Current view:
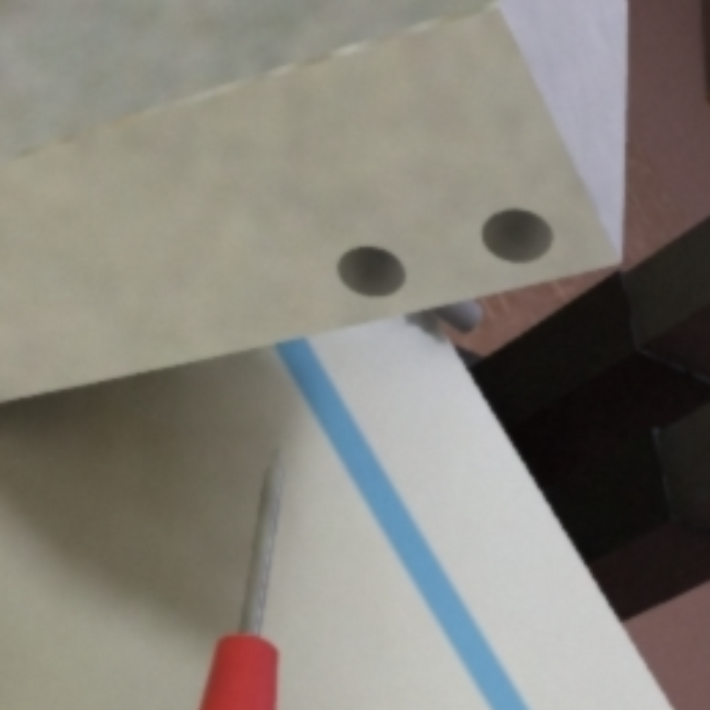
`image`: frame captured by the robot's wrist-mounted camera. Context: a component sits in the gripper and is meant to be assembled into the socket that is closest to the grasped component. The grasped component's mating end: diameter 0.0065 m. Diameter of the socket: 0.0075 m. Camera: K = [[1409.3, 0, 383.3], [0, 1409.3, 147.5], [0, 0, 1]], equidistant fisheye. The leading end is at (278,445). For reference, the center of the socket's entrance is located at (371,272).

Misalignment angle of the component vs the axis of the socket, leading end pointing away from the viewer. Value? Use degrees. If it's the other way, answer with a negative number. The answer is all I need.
-5
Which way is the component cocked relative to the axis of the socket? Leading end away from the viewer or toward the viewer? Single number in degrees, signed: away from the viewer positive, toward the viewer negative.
-5
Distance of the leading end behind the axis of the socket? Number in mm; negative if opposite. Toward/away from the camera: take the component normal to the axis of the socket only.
2
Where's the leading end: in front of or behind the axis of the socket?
Behind
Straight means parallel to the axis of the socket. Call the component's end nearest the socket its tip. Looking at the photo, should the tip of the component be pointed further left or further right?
It should be pointed further right.
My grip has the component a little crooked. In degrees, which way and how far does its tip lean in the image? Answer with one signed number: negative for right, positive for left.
5°
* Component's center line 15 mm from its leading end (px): (257,578)
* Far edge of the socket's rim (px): (365,295)
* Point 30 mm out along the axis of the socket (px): (321,487)
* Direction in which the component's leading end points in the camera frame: [0.09, -0.69, 0.72]
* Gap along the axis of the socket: 25 mm
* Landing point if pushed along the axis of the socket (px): (323,275)
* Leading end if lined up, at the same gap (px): (331,444)
